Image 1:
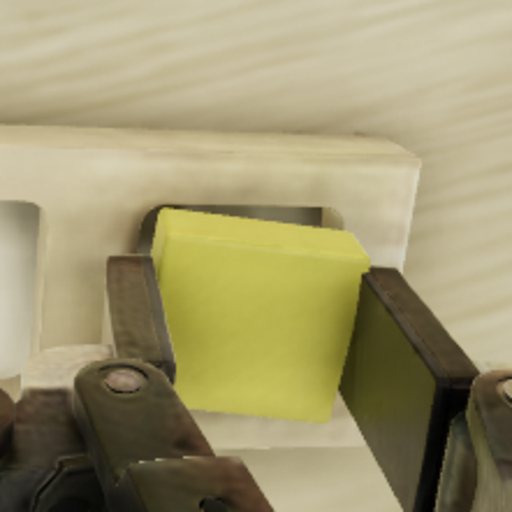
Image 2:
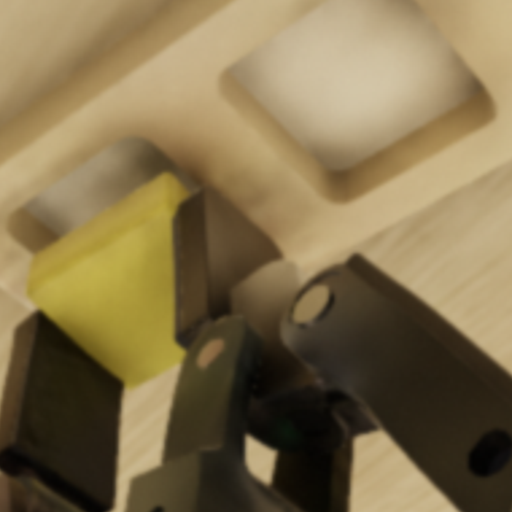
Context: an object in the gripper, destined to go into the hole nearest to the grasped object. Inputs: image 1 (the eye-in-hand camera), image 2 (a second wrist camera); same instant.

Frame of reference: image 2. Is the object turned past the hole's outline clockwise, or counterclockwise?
clockwise

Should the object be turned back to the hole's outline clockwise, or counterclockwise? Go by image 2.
counterclockwise

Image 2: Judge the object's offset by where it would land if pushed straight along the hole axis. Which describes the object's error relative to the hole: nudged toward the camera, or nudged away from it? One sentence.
It's nudged away from the camera.

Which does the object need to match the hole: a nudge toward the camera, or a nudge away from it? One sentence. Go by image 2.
It needs a nudge toward the camera.

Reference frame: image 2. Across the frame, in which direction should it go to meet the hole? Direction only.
left

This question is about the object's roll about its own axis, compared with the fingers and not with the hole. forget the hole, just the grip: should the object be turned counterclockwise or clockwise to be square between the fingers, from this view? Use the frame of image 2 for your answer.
counterclockwise

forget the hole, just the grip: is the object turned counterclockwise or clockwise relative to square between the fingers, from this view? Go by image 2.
clockwise

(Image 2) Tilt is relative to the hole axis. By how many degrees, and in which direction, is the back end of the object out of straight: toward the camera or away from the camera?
8°, toward the camera

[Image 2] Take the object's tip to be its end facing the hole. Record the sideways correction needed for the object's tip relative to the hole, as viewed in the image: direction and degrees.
Right, 2°

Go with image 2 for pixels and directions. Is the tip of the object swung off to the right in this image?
No.
